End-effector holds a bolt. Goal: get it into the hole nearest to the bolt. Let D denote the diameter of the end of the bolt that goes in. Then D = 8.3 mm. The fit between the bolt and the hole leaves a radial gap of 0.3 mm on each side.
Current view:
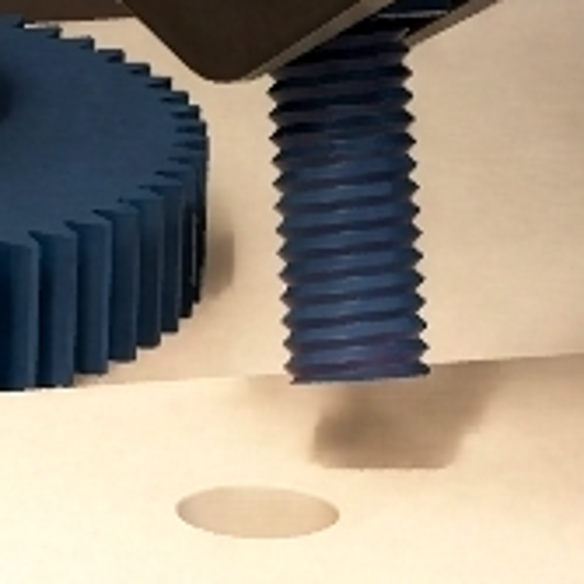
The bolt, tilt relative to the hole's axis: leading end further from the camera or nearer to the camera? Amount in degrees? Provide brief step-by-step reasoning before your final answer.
If it were straight, the bolt would be seen about 71° from end-on
It's seen about 88° from end-on
Its top leans 88 - 71 = 17° further from the camera, so its leading end points nearer to the camera
Answer: nearer, 17 deg

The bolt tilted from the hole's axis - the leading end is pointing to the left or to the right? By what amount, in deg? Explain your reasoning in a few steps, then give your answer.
Leading end at (357, 378)
10 mm back along its center line: (346, 201)
If it were straight, that would be at (364, 209)
The difference has a component of 18.1 px to the left
At about 17.85 px/mm, that's 18.1 / 17.85 = 1.0 mm
Its top leans asin(1.0 / 10) = 6° that way, so its leading end points to the right
Answer: right, 6 deg

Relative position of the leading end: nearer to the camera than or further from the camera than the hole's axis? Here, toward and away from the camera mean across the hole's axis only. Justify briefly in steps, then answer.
Leading end at (357, 378), hole at (257, 509)
Gap along the axis ≈ 5.8 mm
Pushed straight in, it lands at (353, 475)
Its miss has a component of 37.5 px further from the camera
Scale that way ≈ 5.99 px/mm
Offset = 37.5 / 5.99 = 6.3 mm
Answer: further

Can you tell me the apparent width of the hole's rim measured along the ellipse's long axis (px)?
160 px

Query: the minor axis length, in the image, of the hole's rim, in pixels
54 px

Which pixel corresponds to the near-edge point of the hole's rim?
(256, 536)
